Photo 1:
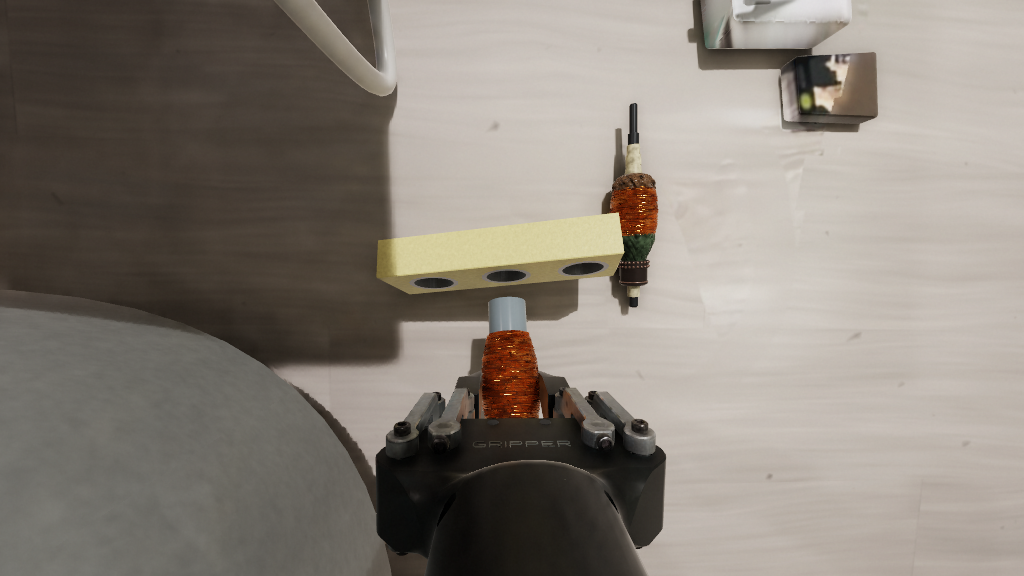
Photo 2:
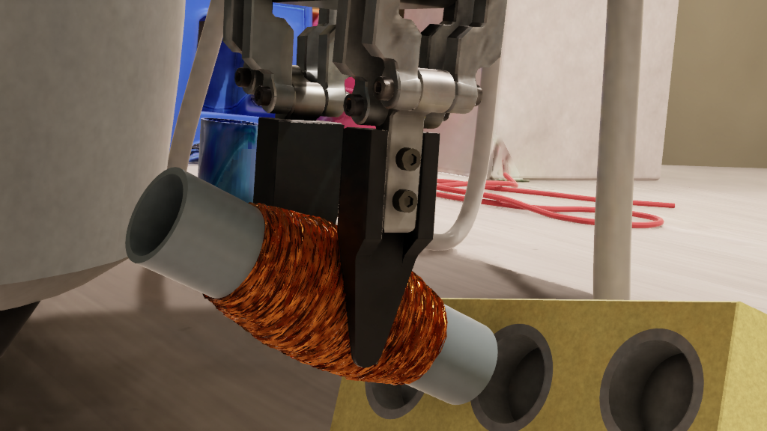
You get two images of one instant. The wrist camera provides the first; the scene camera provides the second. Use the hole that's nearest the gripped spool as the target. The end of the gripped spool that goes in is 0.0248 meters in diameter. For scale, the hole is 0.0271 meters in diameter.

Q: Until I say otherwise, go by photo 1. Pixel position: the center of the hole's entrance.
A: (506, 276)

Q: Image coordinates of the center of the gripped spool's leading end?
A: (506, 302)

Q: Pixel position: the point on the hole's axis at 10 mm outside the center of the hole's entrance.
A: (507, 290)

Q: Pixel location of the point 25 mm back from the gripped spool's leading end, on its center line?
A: (508, 339)

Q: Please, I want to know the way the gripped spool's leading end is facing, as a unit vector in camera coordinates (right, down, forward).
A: [-0.05, -0.94, 0.33]

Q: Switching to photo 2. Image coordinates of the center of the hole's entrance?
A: (509, 378)

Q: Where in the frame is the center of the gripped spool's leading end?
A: (465, 363)

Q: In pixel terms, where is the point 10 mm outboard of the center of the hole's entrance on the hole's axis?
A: (486, 370)

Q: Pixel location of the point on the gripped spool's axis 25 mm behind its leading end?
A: (403, 334)

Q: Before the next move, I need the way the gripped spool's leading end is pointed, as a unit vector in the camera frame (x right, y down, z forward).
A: [0.72, 0.40, 0.57]

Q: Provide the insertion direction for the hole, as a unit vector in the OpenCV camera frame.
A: [0.74, 0.31, 0.59]

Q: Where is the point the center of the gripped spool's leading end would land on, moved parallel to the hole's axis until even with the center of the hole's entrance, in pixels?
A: (508, 378)

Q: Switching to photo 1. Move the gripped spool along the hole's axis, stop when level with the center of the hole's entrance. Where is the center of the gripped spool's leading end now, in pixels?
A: (505, 276)

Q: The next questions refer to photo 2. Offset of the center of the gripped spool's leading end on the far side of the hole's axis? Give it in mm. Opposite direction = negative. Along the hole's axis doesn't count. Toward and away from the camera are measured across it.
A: 1

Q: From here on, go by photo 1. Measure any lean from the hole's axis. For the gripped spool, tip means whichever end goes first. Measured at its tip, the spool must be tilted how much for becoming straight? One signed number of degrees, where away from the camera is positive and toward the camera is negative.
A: -5°
